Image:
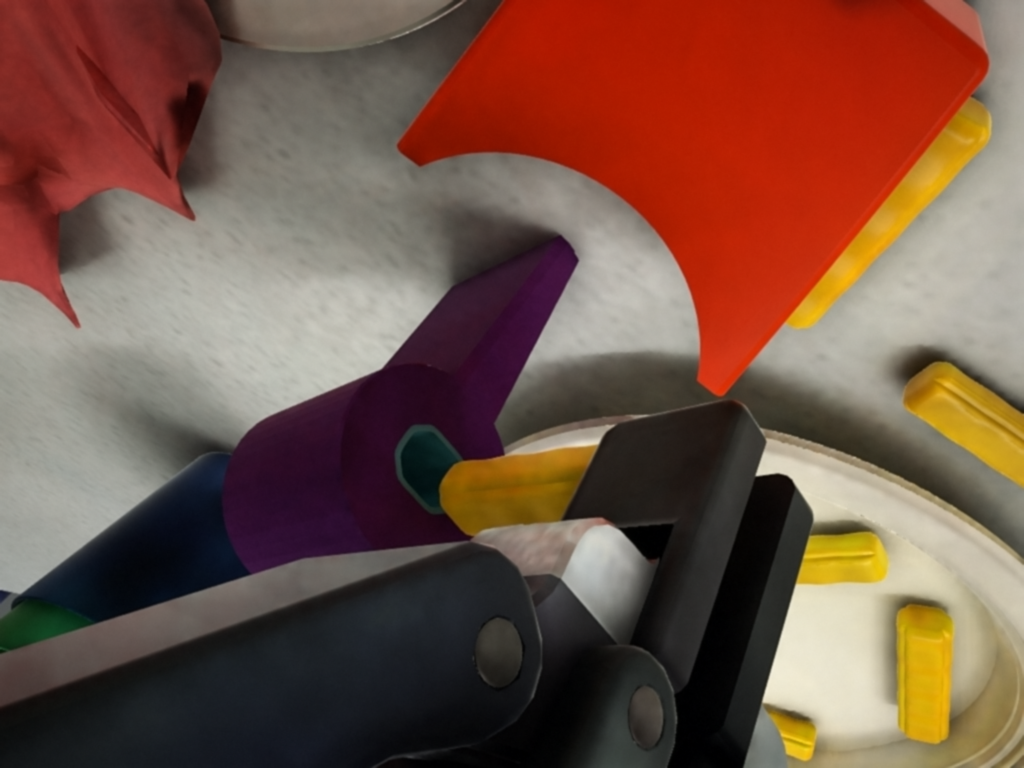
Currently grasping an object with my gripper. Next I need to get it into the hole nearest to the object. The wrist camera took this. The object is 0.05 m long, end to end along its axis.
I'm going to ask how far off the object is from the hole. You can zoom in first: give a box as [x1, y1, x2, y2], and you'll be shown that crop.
[300, 340, 600, 640]
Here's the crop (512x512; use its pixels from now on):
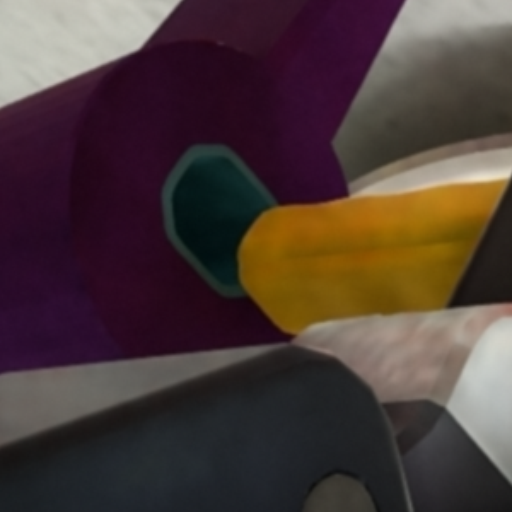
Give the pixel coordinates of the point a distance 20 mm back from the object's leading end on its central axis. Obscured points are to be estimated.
(418, 258)
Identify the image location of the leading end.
(275, 272)
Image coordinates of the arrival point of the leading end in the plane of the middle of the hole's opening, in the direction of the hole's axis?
(236, 281)
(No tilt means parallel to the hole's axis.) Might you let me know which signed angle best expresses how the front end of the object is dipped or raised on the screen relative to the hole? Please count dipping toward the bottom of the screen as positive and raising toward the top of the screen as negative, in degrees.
-4.9°
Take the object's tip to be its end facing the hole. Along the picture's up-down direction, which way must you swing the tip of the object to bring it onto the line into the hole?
Downward
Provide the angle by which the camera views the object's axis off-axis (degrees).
40.7°
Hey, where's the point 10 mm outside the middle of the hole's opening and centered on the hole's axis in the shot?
(290, 201)
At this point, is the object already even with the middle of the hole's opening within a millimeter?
no
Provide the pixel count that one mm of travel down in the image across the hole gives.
9.7
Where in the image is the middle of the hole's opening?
(224, 220)
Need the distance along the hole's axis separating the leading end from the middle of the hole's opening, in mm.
5.9 mm
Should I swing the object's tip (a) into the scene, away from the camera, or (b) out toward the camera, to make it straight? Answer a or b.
b
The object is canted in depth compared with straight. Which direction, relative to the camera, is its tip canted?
Away from the camera
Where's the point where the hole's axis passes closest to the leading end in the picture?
(263, 209)
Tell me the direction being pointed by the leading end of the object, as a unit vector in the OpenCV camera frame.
[-0.69, 0.16, 0.71]
